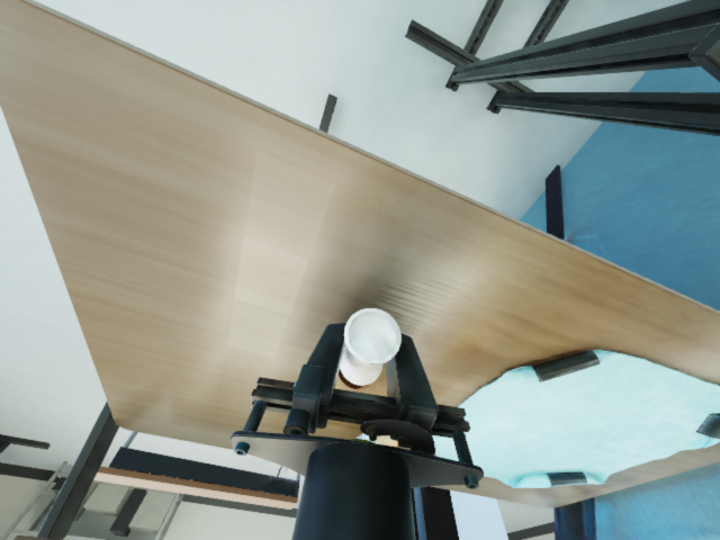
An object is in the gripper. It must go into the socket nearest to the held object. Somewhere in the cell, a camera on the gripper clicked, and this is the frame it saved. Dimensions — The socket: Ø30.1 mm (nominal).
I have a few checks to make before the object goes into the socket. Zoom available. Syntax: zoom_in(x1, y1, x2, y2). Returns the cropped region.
zoom_in(290, 310, 410, 430)
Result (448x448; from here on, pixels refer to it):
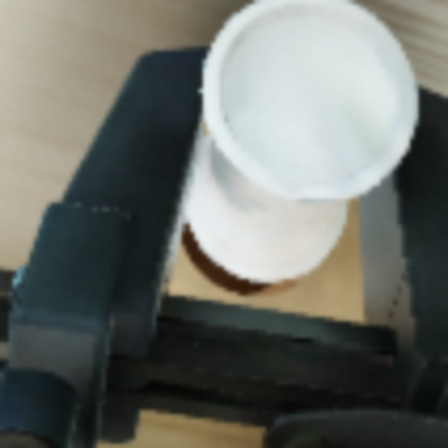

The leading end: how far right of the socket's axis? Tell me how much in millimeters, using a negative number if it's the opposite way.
1

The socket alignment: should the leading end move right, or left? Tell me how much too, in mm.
1 mm left

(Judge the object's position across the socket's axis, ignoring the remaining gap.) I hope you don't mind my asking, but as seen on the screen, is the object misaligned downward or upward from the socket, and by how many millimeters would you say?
Upward, 2 mm

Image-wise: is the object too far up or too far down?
Too far up

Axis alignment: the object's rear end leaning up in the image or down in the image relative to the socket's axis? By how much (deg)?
10° up

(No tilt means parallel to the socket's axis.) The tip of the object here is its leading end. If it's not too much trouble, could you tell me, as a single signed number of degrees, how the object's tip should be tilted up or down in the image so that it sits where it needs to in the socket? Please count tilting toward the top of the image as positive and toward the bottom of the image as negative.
+10°

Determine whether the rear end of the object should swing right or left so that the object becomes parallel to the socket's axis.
right

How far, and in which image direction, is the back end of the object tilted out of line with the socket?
3° to the left
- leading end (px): [266, 193]
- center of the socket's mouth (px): [256, 206]
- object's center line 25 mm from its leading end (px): [284, 150]
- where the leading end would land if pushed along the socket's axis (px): [261, 196]
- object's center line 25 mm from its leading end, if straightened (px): [293, 178]
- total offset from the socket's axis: 2 mm
